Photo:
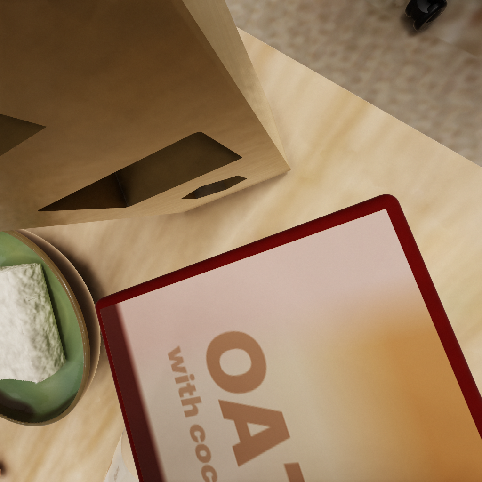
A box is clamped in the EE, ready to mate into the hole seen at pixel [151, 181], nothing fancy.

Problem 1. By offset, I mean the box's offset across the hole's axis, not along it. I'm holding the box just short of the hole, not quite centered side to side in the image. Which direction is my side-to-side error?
Rightward.
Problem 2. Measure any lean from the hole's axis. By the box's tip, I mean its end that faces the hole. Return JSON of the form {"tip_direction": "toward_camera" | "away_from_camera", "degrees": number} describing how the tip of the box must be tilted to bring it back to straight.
{"tip_direction": "toward_camera", "degrees": 10}
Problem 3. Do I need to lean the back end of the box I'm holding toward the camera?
No.
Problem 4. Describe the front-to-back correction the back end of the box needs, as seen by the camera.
Leaning away from the camera
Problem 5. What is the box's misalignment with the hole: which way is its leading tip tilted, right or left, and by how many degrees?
Right, 2 degrees
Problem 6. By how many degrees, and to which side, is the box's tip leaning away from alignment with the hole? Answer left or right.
2 degrees, right
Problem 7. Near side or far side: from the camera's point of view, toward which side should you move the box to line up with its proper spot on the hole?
Far side
